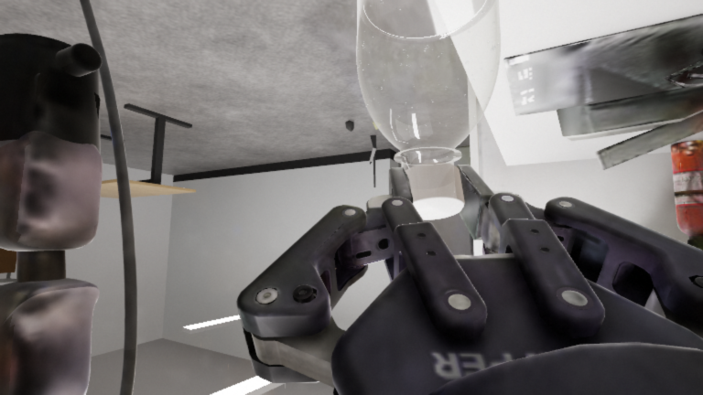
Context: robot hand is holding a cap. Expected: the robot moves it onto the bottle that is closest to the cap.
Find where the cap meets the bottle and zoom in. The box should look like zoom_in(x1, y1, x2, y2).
zoom_in(360, 120, 490, 250)
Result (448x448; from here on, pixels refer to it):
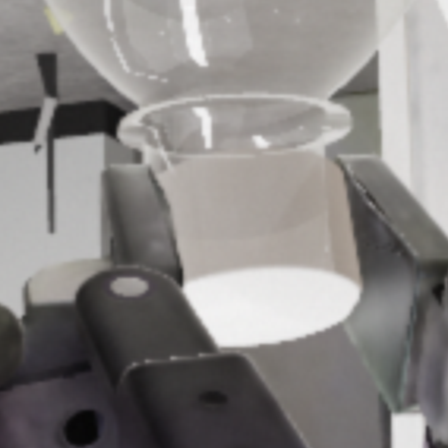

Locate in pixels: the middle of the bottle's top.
(232, 137)

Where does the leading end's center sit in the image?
(239, 197)

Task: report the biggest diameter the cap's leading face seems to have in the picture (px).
210

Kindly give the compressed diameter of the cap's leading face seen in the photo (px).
91

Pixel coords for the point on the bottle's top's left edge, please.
(118, 141)

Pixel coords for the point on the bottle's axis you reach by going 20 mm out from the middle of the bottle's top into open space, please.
(234, 273)

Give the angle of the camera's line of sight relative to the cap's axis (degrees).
63.7

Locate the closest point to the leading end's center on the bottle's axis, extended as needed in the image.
(233, 197)

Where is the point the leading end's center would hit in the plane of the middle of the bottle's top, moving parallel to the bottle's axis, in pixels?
(238, 137)

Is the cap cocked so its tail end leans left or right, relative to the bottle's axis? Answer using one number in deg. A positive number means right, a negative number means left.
+5.3

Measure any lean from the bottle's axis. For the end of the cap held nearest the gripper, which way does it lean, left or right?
right

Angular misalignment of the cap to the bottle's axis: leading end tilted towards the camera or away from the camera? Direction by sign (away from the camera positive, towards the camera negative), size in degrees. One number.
+16.4

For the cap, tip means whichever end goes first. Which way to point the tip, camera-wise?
Toward the camera.
